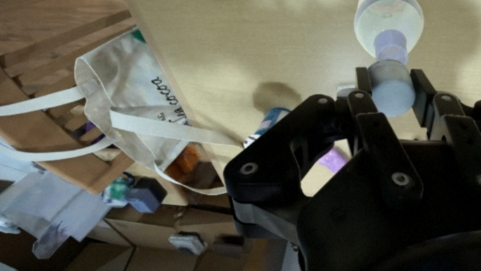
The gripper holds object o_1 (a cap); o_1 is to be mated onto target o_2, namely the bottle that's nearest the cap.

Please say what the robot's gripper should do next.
Swing the cap's back end 6 degrees to the left and 4 degrees further from the camera, pivoting on its leading end. Move the cap 5.3 mm to the right. Then push it straight on.
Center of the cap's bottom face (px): (386, 78)
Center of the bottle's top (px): (391, 58)
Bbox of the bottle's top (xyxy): [375, 44, 408, 71]
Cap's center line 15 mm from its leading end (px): (389, 90)
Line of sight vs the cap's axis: 32 degrees
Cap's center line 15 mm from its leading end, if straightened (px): (387, 92)
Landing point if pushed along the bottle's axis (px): (384, 59)
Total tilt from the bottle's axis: 7 degrees
